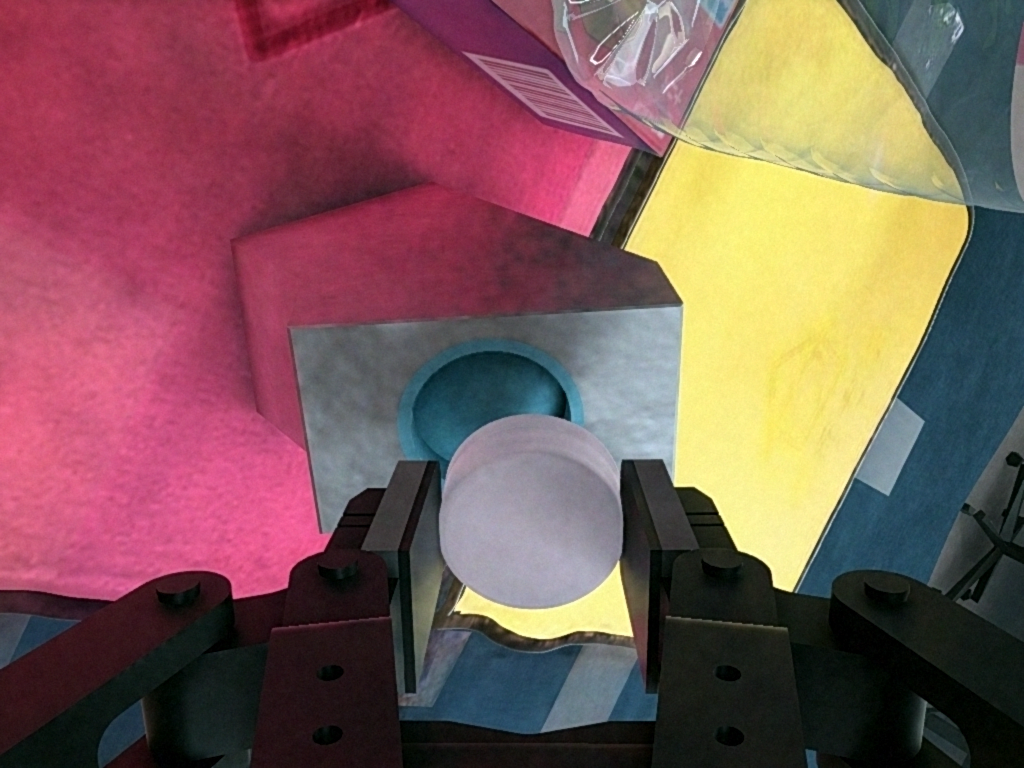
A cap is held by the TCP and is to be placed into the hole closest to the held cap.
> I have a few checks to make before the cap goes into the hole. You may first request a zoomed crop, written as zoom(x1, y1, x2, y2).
zoom(360, 220, 760, 620)
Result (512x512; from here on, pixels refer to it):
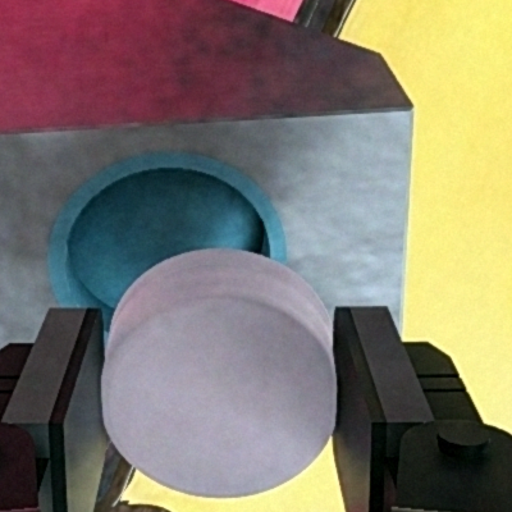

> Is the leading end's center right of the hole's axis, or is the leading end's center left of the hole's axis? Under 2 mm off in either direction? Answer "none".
Right

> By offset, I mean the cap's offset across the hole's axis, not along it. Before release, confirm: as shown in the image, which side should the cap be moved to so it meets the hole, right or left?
Left

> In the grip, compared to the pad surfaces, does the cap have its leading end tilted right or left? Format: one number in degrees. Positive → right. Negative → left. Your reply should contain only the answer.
2

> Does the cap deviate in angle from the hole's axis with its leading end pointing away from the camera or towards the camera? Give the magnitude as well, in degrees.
1 deg away
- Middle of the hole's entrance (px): (168, 261)
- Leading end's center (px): (221, 346)
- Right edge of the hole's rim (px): (270, 248)
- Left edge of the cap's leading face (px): (110, 353)
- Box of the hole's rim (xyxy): [65, 168, 270, 347]
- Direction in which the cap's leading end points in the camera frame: [0.05, -0.45, 0.89]
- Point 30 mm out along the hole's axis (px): (177, 364)
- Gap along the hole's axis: 26.6 mm
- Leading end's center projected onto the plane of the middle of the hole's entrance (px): (207, 257)
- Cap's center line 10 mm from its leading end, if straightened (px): (227, 387)
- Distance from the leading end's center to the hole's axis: 6.5 mm
